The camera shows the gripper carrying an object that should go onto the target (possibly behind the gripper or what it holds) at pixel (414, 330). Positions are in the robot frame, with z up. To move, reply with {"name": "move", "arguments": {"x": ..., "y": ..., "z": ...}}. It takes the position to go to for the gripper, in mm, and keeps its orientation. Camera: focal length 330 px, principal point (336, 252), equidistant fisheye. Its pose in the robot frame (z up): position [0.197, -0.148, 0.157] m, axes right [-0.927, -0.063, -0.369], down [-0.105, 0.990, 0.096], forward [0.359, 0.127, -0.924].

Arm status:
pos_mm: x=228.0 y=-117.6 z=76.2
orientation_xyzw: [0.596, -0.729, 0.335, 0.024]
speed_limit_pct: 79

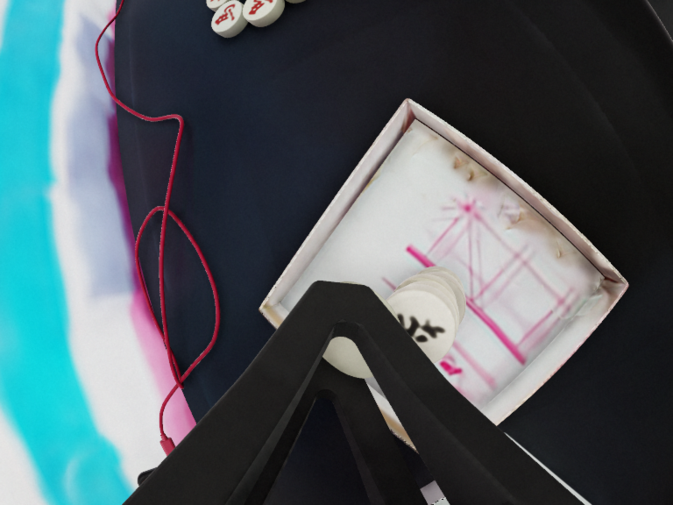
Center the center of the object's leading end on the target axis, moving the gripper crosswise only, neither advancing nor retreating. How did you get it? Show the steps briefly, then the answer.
Now at x=228.0 y=-117.6 z=76.2
Move by x=-13.6 y=5.2 z=0.0
x: 228.0 - 13.6 = 214.4
y: -117.6 + 5.2 = -112.4
z: 76.2 + 0.0 = 76.2
So: {"name": "move", "arguments": {"x": 214.4, "y": -112.4, "z": 76.2}}
